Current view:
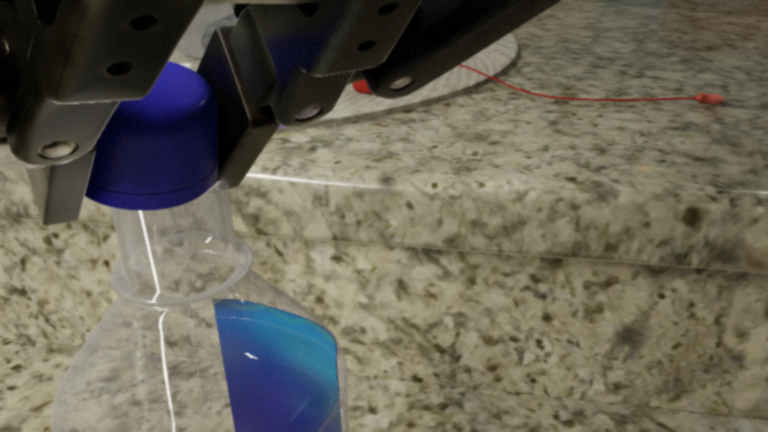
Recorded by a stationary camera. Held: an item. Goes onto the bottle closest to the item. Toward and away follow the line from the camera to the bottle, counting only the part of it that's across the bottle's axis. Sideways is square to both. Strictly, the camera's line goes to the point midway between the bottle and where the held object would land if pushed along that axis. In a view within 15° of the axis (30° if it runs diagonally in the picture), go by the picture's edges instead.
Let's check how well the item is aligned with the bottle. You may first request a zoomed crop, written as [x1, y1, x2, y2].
[0, 20, 310, 330]
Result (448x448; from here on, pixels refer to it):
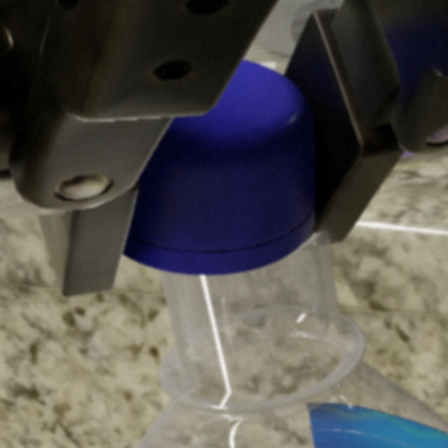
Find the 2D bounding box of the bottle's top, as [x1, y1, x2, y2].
[154, 203, 326, 271]
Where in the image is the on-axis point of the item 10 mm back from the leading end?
(207, 155)
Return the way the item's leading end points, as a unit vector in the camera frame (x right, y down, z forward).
[-0.18, 0.79, 0.59]
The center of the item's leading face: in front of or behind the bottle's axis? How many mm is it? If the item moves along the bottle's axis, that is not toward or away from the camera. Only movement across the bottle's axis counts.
in front, 1.7 mm
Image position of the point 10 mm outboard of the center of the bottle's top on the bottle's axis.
(230, 172)
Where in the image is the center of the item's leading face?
(209, 214)
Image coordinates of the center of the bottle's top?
(242, 235)
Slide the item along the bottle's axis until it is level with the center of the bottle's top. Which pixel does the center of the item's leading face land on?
(215, 243)
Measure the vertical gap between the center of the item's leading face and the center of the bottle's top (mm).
4.7 mm
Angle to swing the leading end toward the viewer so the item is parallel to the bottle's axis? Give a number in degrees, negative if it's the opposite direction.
14
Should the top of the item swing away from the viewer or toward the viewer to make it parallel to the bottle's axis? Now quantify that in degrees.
away, 14 degrees
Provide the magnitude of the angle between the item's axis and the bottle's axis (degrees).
16 degrees
